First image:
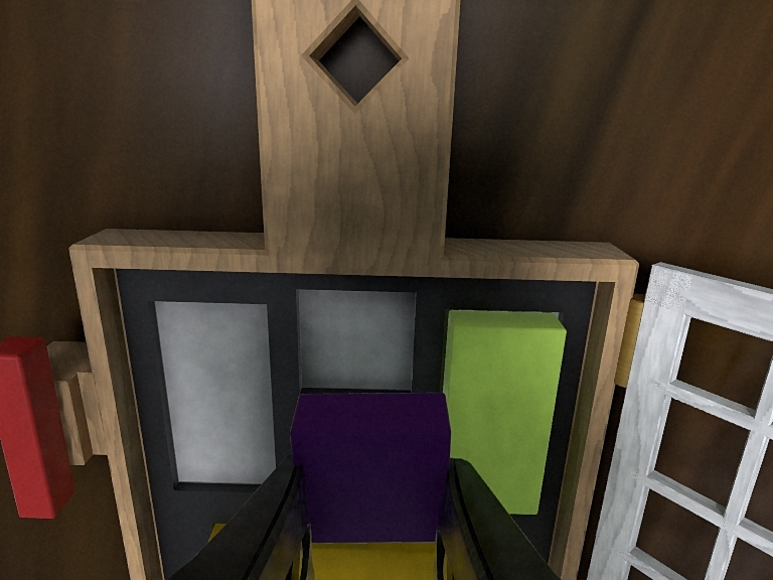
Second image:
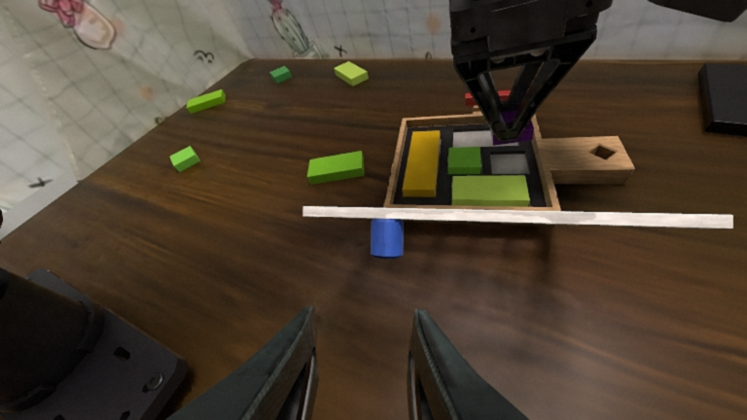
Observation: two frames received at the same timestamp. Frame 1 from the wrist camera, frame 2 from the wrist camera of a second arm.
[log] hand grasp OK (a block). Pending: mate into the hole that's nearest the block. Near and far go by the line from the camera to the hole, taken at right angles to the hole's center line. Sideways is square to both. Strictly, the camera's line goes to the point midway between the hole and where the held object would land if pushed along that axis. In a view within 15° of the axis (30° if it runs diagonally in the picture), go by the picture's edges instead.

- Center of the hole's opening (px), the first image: (355, 345)
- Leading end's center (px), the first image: (373, 447)
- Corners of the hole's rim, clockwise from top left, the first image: (295, 288), (416, 292), (411, 397), (299, 394)
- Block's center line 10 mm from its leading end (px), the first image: (372, 487)
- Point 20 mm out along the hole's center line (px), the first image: (350, 385)
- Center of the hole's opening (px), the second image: (509, 162)
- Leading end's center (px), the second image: (509, 132)
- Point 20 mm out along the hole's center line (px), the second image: (512, 143)
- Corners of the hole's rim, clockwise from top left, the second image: (489, 151), (525, 150), (530, 173), (491, 174)
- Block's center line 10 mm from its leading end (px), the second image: (510, 121)
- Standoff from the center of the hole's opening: 35 mm
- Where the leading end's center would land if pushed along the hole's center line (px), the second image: (503, 166)
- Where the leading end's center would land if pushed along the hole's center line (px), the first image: (377, 362)
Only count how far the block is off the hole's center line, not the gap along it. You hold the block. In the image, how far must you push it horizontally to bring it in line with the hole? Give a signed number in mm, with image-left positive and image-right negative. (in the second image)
-4 mm
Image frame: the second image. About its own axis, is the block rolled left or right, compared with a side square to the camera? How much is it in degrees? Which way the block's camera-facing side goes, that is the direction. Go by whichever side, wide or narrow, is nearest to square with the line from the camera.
Right, 9°
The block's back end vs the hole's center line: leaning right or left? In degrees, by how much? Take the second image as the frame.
Left, 6°
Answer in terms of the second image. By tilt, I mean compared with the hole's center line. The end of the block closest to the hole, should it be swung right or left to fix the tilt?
It should be swung left.
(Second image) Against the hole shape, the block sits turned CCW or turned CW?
CCW
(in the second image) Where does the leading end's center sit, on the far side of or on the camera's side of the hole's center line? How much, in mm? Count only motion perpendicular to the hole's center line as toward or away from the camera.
Camera's side, 7 mm
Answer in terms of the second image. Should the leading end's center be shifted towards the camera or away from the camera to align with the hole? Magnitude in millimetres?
Away, 7 mm
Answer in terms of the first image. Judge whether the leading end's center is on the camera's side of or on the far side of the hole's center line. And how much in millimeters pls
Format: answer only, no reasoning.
Far side, 4 mm
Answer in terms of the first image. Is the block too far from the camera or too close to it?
Too far from the camera, by 4 mm.
